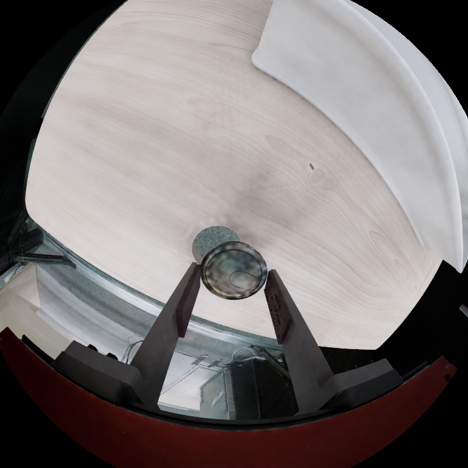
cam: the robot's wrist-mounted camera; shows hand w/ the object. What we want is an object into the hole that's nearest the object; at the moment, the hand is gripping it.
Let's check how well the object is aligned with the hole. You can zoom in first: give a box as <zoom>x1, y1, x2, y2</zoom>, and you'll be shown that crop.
<zoom>140, 170, 290, 320</zoom>
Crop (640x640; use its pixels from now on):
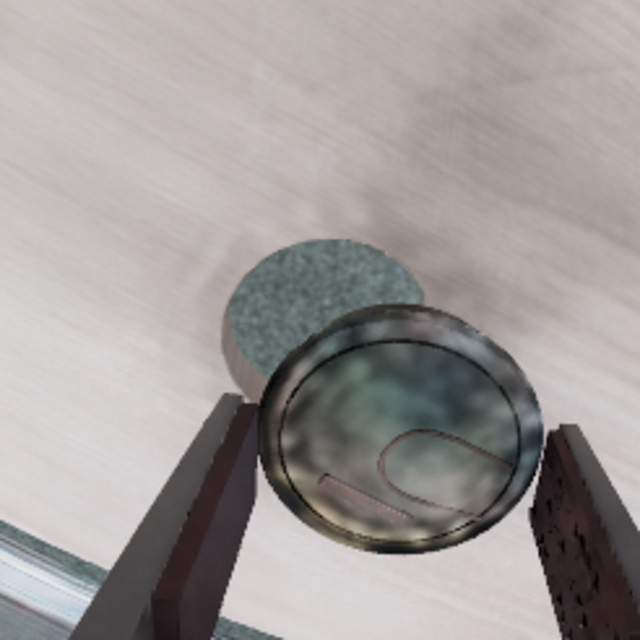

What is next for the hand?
Swing the object's rear end 7° to the right, pivoting on its leading end. Shift the object 11.9 mm to the left and 4.7 mm nearer to the camera. Then guide it straight in.

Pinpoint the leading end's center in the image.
(398, 408)

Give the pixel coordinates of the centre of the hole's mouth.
(329, 342)

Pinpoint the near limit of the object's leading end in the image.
(387, 302)

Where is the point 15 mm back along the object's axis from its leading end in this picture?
(397, 452)

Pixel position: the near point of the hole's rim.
(314, 239)

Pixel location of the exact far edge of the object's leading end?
(408, 499)

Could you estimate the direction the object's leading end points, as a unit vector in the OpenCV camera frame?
[0.01, -0.34, 0.94]

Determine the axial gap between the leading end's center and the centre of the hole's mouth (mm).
22.5 mm

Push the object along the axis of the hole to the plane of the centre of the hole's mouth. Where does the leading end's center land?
(387, 354)

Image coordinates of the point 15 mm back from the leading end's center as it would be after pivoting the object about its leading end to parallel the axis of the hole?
(407, 452)
